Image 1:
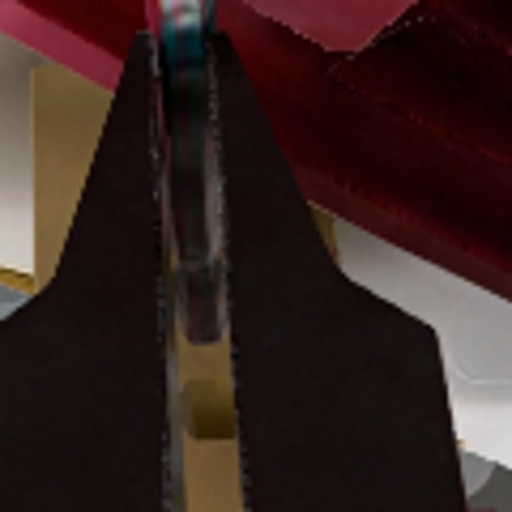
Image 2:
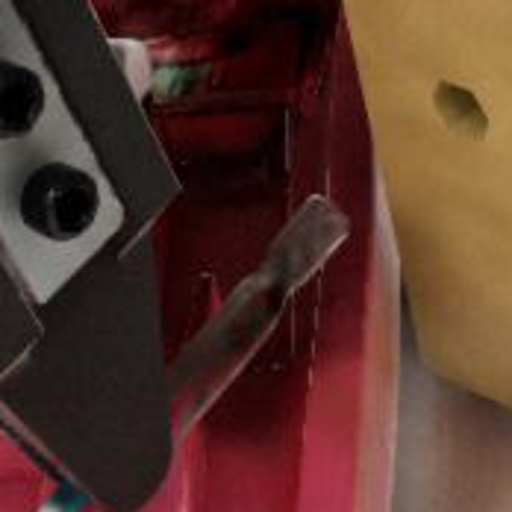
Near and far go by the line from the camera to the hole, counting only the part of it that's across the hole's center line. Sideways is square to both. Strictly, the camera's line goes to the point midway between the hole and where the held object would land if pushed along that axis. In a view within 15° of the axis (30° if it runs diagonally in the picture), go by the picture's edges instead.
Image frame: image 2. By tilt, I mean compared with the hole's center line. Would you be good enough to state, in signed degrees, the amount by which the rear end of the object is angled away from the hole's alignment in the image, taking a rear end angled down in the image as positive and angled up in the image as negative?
+9.2°
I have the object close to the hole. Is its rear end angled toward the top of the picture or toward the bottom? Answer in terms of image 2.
Bottom
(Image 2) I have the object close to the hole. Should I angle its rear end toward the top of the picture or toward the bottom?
Top
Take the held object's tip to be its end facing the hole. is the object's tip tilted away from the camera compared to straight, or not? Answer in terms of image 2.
no
